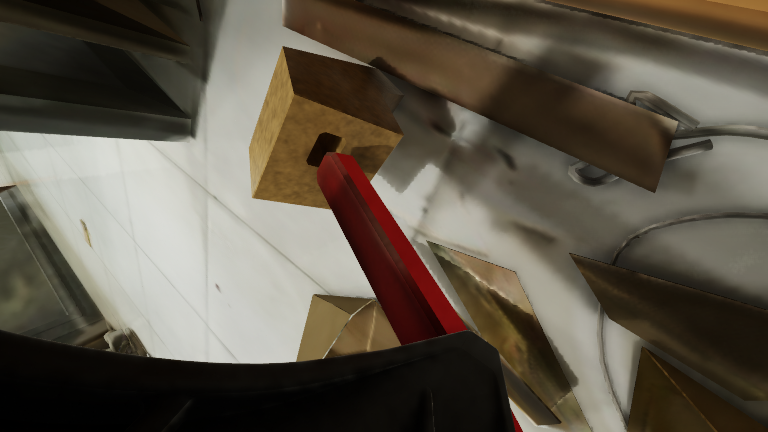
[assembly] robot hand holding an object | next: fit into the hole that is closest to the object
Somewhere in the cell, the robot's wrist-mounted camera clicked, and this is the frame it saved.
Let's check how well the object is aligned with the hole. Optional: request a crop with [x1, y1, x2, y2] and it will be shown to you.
[230, 40, 470, 280]
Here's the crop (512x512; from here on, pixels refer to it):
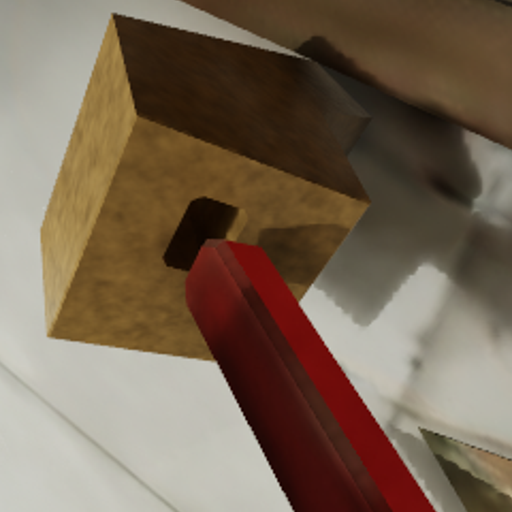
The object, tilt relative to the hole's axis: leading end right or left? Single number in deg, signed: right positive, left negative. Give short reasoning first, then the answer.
Leading end at [215, 262]
50 mm back along its center line: [306, 421]
If it were straight, that would be at [266, 433]
The difference has a component of 42.0 px right
At about 5.08 px/mm, that's 42.0 / 5.08 = 8.3 mm
Its back end leans asin(8.3 / 50) = 10° that way, so its leading end points left
Answer: -10
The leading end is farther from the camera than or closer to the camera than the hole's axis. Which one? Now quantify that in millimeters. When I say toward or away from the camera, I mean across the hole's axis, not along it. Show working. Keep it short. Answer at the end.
Leading end at [215, 262], hole at [205, 238]
Gap along the axis ≈ 5.8 mm
Pushed straight in, it lands at [211, 246]
Its miss has a component of 9.5 px farther from the camera
Scale that way ≈ 3.19 px/mm
Offset = 9.5 / 3.19 = 3.0 mm
Answer: 3.0 mm farther
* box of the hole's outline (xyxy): [158, 193, 252, 277]
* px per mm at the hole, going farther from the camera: 3.2
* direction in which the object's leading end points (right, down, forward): [-0.46, -0.73, 0.51]
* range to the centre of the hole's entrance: 15.3 cm
